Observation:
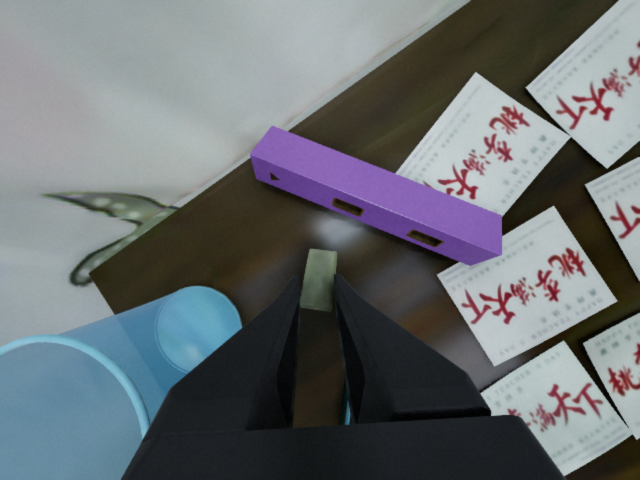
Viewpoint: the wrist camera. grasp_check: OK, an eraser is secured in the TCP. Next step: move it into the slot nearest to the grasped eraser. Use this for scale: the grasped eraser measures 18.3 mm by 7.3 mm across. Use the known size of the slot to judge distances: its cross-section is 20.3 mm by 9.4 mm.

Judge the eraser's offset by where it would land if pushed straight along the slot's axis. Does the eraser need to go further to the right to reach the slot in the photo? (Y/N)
Y

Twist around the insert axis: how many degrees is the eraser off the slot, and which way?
9°, counterclockwise

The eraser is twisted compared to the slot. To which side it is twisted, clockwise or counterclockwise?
Counterclockwise

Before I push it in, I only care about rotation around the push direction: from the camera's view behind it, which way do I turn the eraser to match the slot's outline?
Clockwise

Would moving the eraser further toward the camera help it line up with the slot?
Yes

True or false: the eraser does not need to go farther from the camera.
True

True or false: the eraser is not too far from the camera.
False

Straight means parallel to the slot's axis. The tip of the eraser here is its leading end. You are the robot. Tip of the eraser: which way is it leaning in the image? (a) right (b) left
b

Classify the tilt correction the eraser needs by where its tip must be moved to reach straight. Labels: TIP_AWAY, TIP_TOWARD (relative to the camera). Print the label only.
TIP_TOWARD

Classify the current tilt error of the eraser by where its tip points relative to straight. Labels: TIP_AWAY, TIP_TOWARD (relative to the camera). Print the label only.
TIP_AWAY
